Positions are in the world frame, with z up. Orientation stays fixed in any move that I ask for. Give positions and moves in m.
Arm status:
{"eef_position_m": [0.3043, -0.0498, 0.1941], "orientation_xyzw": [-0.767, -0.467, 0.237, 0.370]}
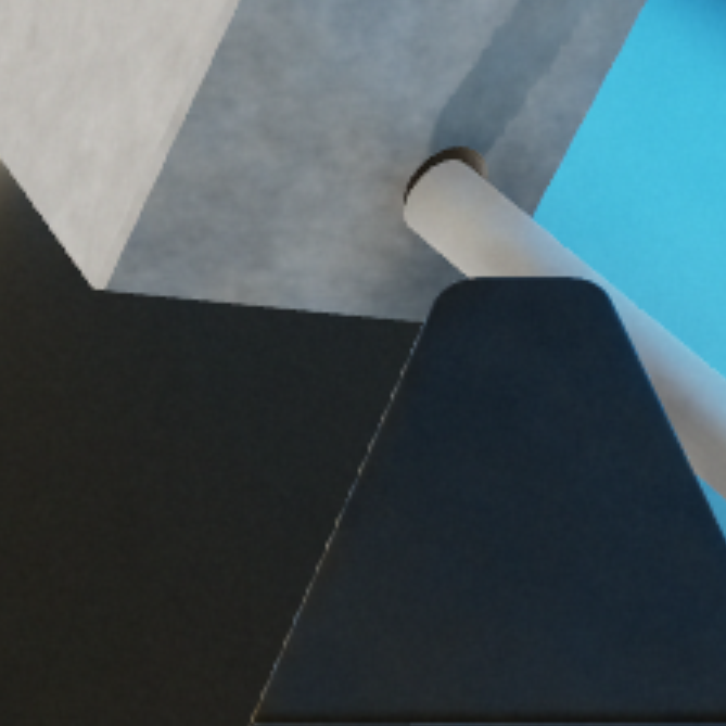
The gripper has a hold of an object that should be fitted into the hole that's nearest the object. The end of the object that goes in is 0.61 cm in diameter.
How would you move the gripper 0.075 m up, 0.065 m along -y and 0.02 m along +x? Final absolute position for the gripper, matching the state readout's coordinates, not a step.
[0.3243, -0.1148, 0.2691]
